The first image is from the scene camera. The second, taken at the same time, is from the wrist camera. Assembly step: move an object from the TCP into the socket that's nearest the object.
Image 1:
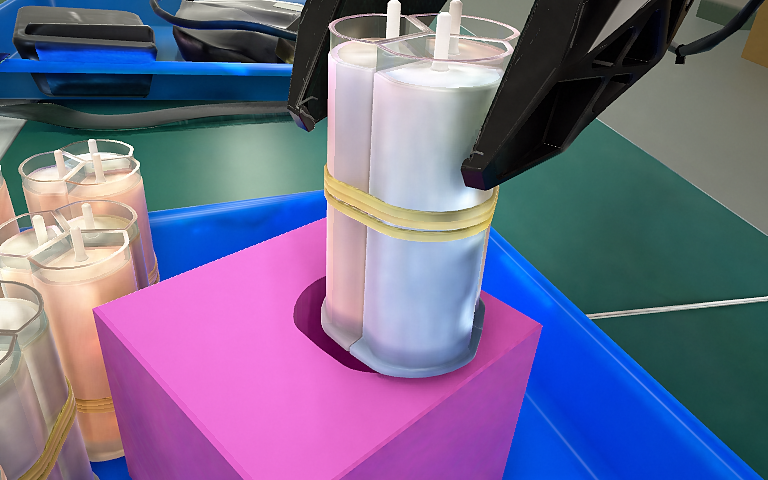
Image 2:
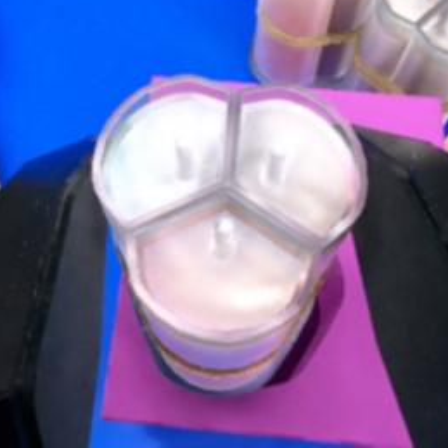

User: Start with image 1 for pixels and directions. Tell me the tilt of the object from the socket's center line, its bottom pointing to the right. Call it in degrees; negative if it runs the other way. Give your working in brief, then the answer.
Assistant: Bottom at (405, 317)
50 mm back along its center line: (423, 108)
If it were straight, that would be at (429, 107)
The difference has a component of 6.2 px to the left
At about 5.37 px/mm, that's 6.2 / 5.37 = 1.2 mm
Its tail end leans asin(1.2 / 50) = 1° that way, so its bottom points to the right
=> 1
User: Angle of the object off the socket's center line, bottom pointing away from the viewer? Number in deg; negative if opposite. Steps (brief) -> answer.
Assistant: Bottom at (405, 317)
50 mm back along its center line: (423, 108)
If it were straight, that would be at (429, 107)
The difference has a component of 0.9 px toward the viewer
At about 1.77 px/mm, that's 0.9 / 1.77 = 0.5 mm
Its tail end leans asin(0.5 / 50) = 1° that way, so its bottom points away from the viewer
=> 1
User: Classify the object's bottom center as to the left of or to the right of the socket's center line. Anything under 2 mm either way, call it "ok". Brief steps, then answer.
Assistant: Bottom at (405, 317), socket at (377, 313)
Gap along the axis ≈ 1.5 mm
Pushed straight in, it lands at (404, 322)
Its miss has a component of 27.7 px to the right
Scale that way ≈ 4.3 px/mm
Offset = 27.7 / 4.3 = 6.4 mm
=> right
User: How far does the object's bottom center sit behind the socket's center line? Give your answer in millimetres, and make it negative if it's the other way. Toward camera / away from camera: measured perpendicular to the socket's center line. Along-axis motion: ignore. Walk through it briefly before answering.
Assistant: Bottom at (405, 317), socket at (377, 313)
Gap along the axis ≈ 1.5 mm
Pushed straight in, it lands at (404, 322)
Its miss has a component of 6.2 px toward the viewer
Scale that way ≈ 2.7 px/mm
Offset = 6.2 / 2.7 = 2.3 mm
=> -2.3
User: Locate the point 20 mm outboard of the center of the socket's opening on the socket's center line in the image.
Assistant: (384, 241)
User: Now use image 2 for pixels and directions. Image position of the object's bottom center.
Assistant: (220, 293)
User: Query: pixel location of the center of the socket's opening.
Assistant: (251, 284)
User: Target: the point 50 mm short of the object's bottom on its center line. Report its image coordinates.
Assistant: (225, 219)
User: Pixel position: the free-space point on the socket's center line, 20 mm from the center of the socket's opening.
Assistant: (256, 263)
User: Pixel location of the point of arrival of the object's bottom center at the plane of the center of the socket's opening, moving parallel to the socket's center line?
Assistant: (220, 294)
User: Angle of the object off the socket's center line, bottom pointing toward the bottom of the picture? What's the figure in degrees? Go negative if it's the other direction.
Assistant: 1
